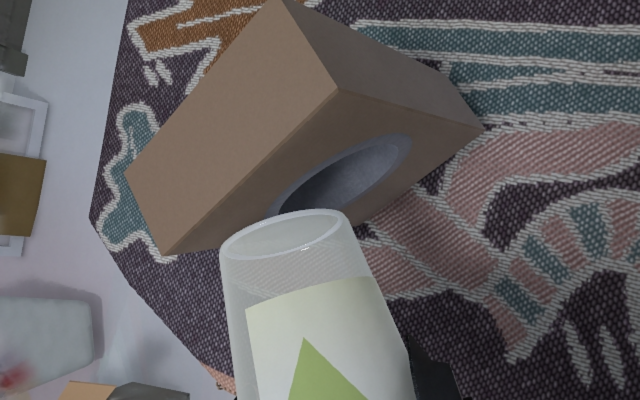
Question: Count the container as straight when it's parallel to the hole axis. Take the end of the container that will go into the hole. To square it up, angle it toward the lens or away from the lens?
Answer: Toward the lens
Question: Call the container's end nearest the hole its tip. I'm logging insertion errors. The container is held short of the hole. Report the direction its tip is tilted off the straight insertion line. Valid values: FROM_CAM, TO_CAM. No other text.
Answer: FROM_CAM
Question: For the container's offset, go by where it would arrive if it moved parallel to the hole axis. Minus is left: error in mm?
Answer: -32 mm
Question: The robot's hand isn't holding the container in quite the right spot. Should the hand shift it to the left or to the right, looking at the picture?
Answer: It should shift it to the right.
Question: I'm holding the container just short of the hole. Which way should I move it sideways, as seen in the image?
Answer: Right.
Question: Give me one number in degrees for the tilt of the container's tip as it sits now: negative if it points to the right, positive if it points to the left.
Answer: -11°
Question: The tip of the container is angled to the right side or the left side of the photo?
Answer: It is angled to the right side.
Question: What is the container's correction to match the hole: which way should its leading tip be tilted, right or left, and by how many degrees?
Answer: Left, 11 degrees
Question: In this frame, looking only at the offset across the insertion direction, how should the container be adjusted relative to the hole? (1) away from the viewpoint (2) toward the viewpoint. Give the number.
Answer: 1
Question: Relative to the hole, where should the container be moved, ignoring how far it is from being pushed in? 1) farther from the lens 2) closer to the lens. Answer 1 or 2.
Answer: 1
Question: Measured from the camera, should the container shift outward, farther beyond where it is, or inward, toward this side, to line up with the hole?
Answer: Outward
